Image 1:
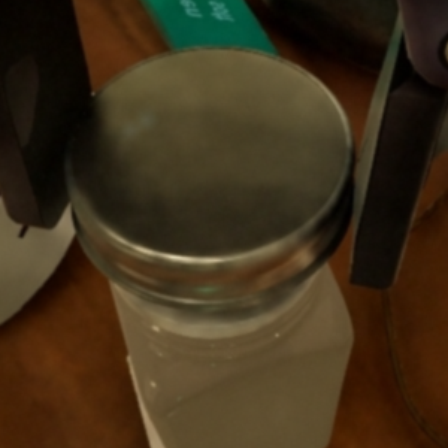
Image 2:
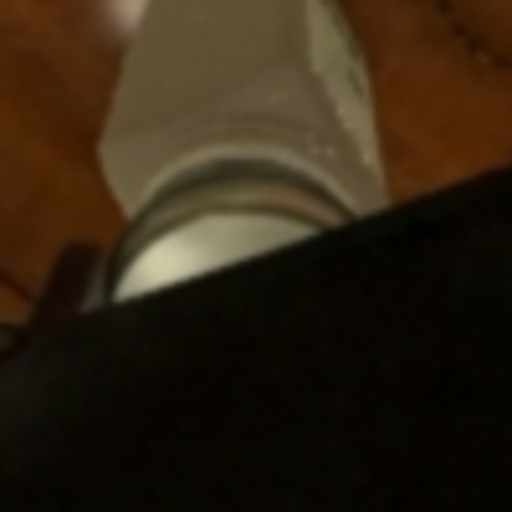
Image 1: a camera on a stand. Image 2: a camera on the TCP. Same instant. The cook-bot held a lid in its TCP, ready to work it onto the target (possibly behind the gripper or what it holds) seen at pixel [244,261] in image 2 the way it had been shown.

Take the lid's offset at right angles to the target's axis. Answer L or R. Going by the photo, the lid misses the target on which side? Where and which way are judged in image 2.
R
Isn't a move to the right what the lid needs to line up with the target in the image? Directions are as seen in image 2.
No
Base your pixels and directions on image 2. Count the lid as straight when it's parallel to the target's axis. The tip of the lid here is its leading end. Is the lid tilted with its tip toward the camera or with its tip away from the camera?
It's tilted 4° with its tip away from the camera.
